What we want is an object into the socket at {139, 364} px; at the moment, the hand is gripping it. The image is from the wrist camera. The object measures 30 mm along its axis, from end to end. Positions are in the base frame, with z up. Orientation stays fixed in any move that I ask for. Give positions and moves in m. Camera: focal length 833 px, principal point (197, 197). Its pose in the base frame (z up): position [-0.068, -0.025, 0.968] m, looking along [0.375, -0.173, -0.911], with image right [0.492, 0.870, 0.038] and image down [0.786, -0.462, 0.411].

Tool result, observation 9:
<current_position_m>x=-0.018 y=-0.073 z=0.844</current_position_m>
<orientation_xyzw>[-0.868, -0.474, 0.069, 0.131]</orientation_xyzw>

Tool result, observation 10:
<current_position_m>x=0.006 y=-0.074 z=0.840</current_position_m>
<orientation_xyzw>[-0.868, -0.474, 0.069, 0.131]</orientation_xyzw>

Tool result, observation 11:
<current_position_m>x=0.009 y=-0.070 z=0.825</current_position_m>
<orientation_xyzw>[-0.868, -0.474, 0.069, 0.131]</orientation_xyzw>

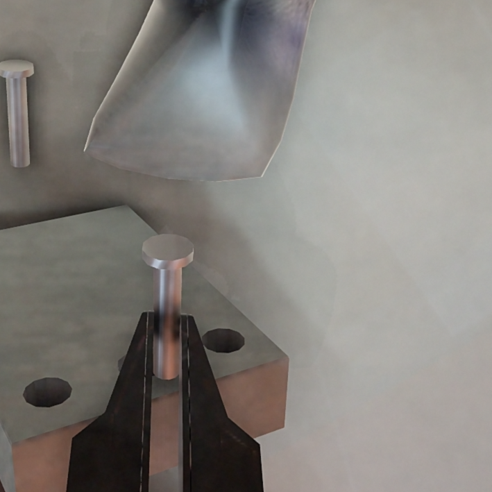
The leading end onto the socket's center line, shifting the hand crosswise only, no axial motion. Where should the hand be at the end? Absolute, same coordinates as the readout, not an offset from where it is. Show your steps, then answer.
Now at x=0.009 y=-0.070 z=0.825
Move by x=-0.003 y=-0.005 z=-0.006
x: 0.009 - 0.003 = 0.006
y: -0.070 - 0.005 = -0.075
z: 0.825 - 0.006 = 0.819
Final answer: x=0.006 y=-0.075 z=0.819

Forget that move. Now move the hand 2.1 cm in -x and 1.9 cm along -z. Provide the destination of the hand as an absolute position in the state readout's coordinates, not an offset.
x=-0.012 y=-0.070 z=0.806
